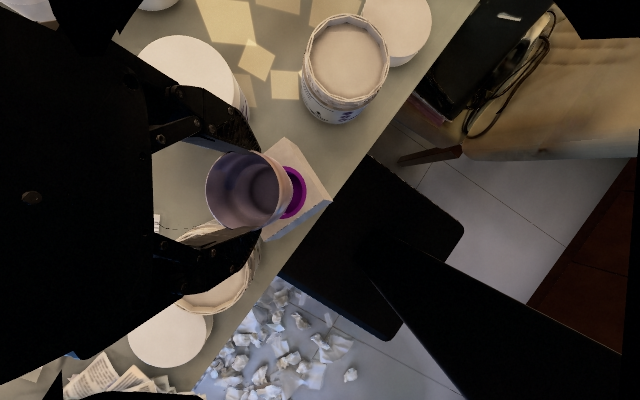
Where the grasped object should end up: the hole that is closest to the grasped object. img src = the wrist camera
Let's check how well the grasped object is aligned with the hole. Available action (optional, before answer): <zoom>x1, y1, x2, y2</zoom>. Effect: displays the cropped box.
<zoom>200, 120, 340, 260</zoom>
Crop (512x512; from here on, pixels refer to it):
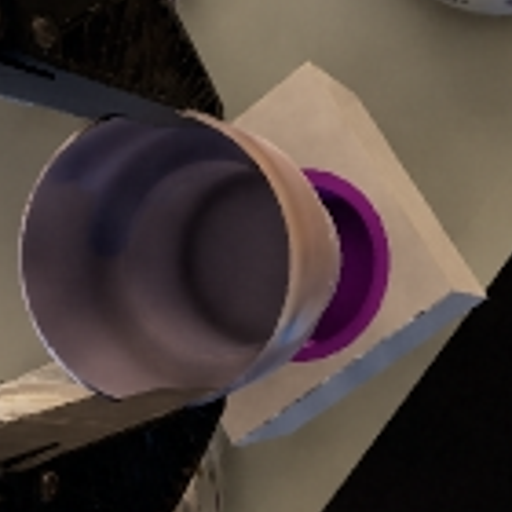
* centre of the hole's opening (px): (299, 264)
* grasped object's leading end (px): (261, 257)
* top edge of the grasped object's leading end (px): (274, 175)
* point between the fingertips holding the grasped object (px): (187, 258)
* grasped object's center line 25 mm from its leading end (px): (219, 258)
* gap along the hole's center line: 21.4 mm
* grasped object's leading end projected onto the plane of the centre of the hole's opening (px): (298, 264)
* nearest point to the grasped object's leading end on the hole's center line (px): (263, 258)
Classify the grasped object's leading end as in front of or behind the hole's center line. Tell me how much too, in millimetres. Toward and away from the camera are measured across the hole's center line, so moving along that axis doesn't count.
behind, 0.4 mm
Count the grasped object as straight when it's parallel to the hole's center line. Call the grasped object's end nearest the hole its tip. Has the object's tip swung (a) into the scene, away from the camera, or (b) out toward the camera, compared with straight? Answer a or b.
a
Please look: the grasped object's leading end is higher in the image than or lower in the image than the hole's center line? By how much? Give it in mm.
0.0 mm
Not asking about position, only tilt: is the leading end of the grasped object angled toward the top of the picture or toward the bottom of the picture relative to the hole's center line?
up
